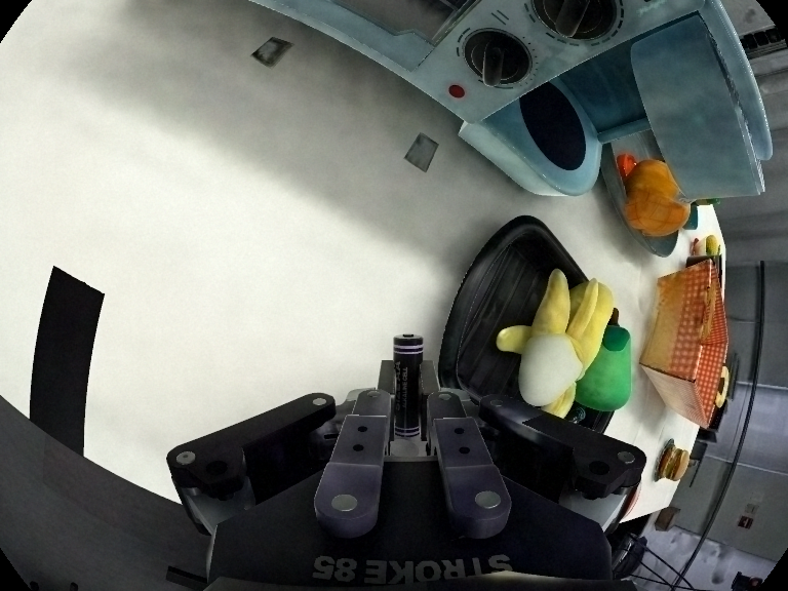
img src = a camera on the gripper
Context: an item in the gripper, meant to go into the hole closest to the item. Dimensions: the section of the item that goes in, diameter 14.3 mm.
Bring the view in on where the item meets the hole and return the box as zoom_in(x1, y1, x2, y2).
zoom_in(340, 320, 500, 480)
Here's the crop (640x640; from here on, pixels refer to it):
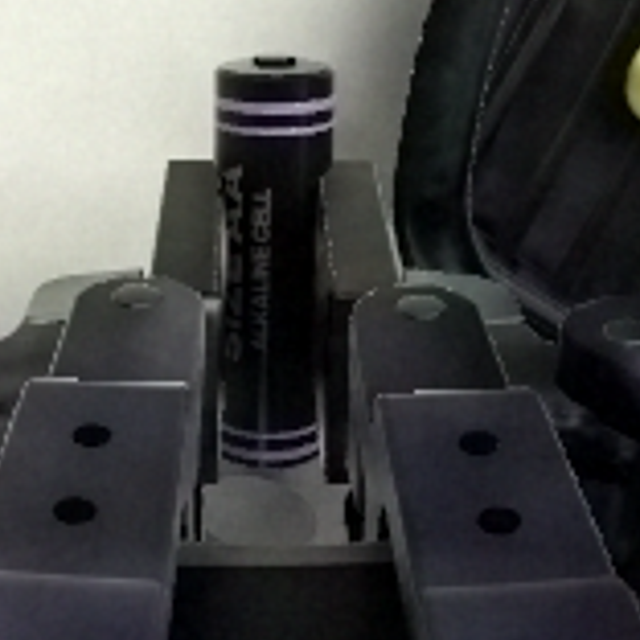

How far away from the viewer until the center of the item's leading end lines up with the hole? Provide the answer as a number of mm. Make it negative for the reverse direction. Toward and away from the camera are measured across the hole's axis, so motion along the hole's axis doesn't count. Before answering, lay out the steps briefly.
Leading end at [268, 447], hole at [256, 513]
Gap along the axis ≈ 3.3 mm
Pushed straight in, it lands at [263, 467]
Its miss has a component of 46.1 px away from the viewer
Scale that way ≈ 4.64 px/mm
Offset = 46.1 / 4.64 = 9.9 mm
Answer: -9.9

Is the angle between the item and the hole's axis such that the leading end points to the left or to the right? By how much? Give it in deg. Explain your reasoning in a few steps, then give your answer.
Leading end at [268, 447]
50 mm back along its center line: [273, 58]
If it were straight, that would be at [361, 83]
The difference has a component of 94.3 px to the left
At about 8.73 px/mm, that's 94.3 / 8.73 = 10.8 mm
Its back end leans asin(10.8 / 50) = 12° that way, so its leading end points to the right
Answer: right, 12°

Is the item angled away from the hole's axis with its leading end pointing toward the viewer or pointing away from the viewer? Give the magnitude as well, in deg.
toward, 8°
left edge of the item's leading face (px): [212, 443]
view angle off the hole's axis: 53°
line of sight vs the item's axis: 64°
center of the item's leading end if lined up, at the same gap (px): [261, 492]
